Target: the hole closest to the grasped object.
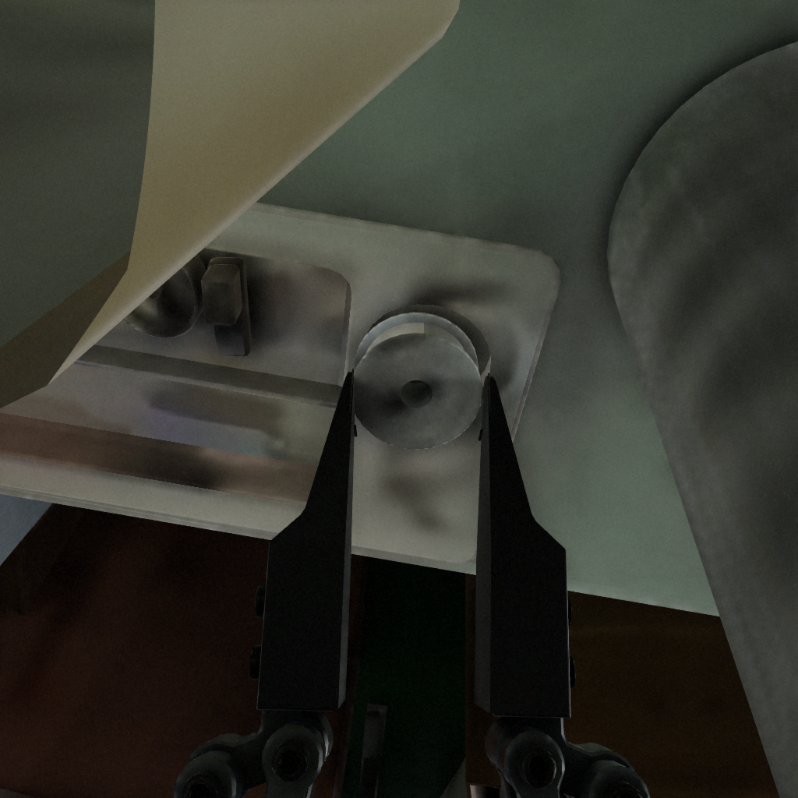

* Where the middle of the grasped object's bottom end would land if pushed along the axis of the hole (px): [417, 359]
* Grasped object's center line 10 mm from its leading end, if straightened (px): [411, 398]
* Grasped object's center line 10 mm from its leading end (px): [416, 393]
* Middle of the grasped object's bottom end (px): [415, 369]
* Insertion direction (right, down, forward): [0.11, -0.60, 0.79]

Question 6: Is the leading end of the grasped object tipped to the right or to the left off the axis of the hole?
Left
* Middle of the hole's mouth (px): [424, 361]
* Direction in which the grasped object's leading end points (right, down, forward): [0.01, -0.50, 0.86]
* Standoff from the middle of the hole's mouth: 3.6 mm

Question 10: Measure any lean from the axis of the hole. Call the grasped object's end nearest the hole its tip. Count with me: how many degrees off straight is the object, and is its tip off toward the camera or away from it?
8 degrees, away from the camera.

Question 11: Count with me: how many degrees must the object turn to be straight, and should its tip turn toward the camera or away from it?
8 degrees, toward the camera.
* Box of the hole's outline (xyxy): [360, 304, 490, 412]
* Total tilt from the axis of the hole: 9°
